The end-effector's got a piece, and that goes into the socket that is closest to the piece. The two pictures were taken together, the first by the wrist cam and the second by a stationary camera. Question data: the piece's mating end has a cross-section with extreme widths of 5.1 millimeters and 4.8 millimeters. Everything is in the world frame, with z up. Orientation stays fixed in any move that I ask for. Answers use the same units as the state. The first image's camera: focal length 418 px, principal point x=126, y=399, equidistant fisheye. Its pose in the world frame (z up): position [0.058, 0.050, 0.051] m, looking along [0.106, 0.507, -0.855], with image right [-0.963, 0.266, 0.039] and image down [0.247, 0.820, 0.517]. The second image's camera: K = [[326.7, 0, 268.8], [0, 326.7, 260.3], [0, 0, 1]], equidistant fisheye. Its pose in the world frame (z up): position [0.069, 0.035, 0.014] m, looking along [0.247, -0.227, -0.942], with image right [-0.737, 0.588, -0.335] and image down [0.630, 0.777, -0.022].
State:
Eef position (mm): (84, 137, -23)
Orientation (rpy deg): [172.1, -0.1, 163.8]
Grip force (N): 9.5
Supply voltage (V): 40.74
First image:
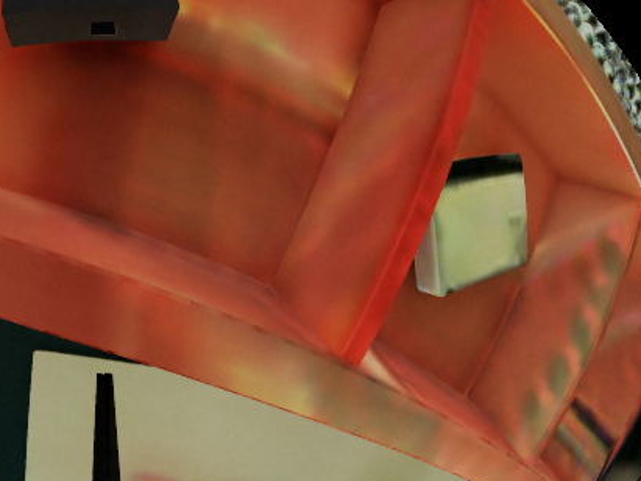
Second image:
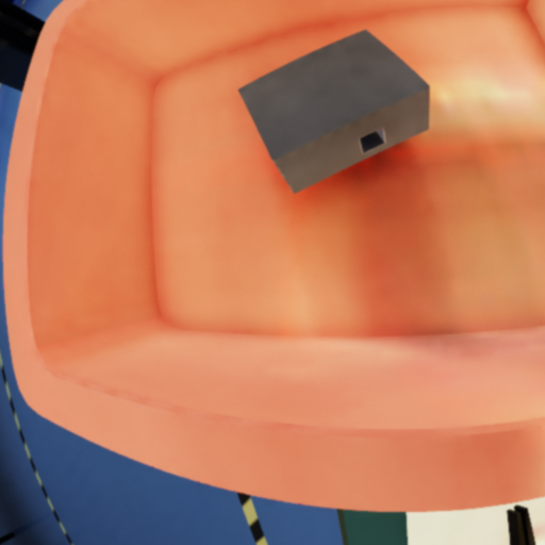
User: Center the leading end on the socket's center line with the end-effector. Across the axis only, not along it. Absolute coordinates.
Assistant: (79, 138, -24)
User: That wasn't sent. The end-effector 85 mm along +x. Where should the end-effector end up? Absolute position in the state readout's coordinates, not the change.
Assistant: (169, 137, -23)
